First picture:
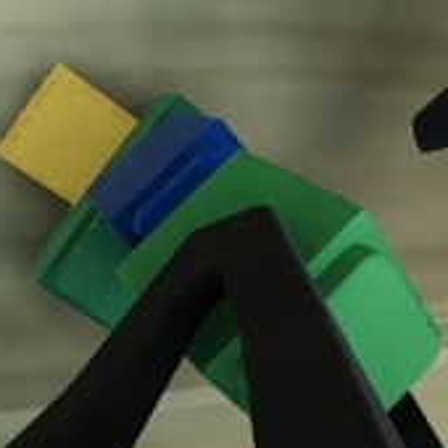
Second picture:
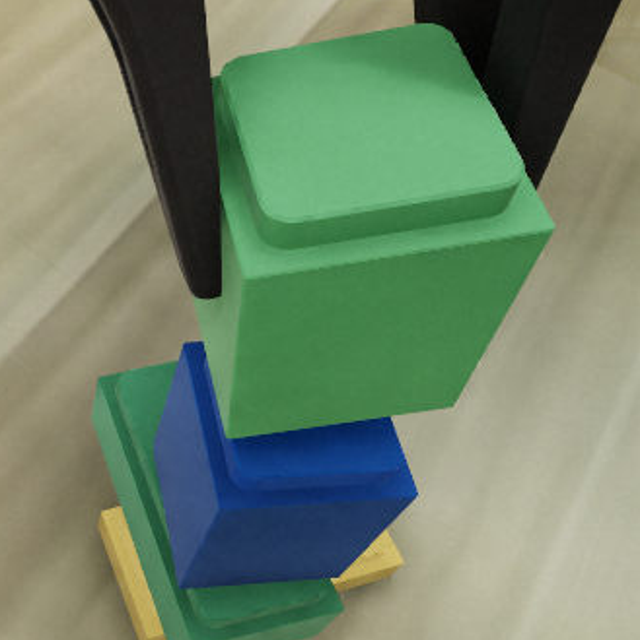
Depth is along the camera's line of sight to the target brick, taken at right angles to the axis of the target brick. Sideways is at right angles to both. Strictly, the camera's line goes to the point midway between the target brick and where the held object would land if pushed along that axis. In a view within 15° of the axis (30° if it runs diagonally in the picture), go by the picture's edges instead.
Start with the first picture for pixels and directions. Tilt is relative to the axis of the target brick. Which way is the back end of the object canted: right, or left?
It's canted right.

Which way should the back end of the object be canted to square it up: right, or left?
It should be canted left.

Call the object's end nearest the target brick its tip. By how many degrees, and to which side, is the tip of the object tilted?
7° to the left

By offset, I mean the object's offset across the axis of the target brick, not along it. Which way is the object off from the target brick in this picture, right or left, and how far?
Left, 3 mm

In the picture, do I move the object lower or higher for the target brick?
Move it higher in the picture.

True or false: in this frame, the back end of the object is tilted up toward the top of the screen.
False
